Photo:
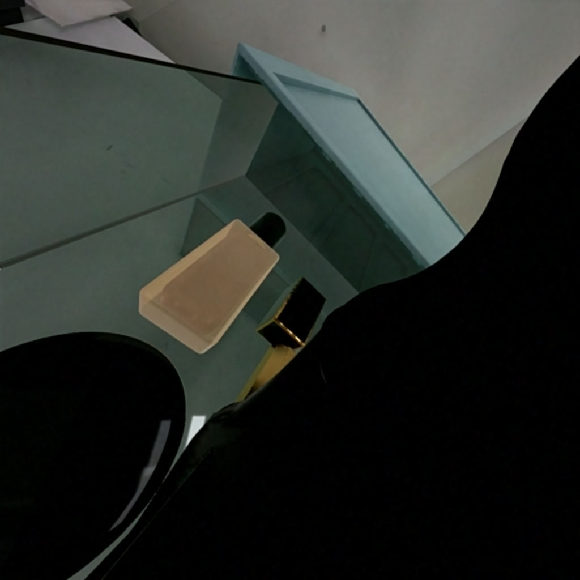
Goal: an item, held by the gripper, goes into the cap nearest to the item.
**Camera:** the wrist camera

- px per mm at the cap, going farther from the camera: 0.9
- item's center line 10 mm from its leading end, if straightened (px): [275, 370]
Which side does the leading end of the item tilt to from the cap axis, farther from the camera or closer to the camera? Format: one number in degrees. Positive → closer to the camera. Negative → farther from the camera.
-2
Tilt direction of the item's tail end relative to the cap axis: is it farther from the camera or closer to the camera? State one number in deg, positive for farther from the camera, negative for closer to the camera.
-2
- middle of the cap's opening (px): [278, 338]
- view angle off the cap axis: 60 degrees
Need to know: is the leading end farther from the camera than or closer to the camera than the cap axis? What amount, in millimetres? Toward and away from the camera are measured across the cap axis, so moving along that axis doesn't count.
3.1 mm farther
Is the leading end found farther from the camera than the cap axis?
yes
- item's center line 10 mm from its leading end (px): [275, 370]
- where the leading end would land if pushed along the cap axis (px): [288, 347]
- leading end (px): [284, 354]
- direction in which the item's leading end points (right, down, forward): [0.43, -0.57, 0.70]
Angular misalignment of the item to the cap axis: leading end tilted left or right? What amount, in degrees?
1 degree right
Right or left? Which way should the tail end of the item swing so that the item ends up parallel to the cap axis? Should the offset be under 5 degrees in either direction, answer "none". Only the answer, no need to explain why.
none
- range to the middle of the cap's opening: 11.0 cm
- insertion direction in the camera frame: [0.42, -0.60, 0.68]
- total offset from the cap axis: 7.8 mm
